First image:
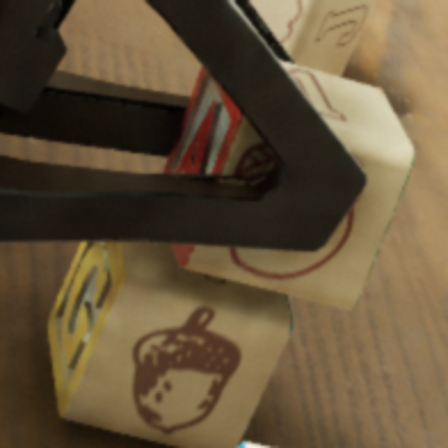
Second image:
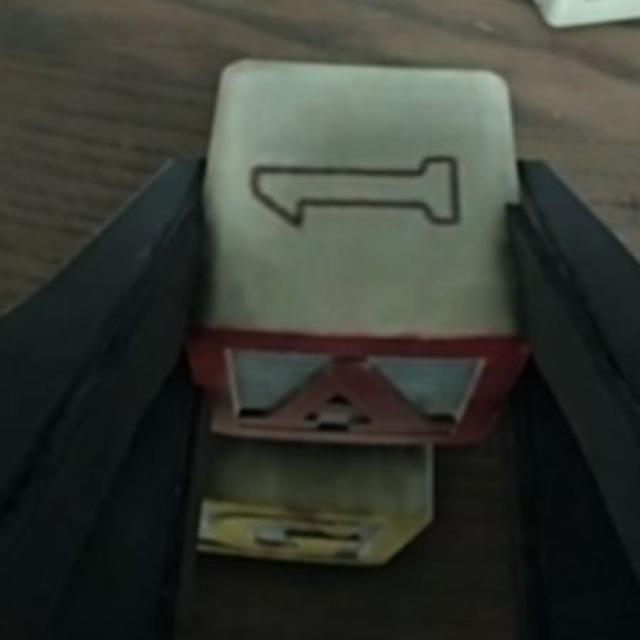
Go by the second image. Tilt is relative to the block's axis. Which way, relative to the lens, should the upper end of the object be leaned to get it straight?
Away from the lens

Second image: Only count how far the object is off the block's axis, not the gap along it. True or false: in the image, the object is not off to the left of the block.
True

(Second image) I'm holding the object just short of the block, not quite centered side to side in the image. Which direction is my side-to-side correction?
Leftward.

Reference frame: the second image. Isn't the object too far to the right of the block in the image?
Yes

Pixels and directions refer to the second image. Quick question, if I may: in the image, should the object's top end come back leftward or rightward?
It should come back 6.9° rightward.

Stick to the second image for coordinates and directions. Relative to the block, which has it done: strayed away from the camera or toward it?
away
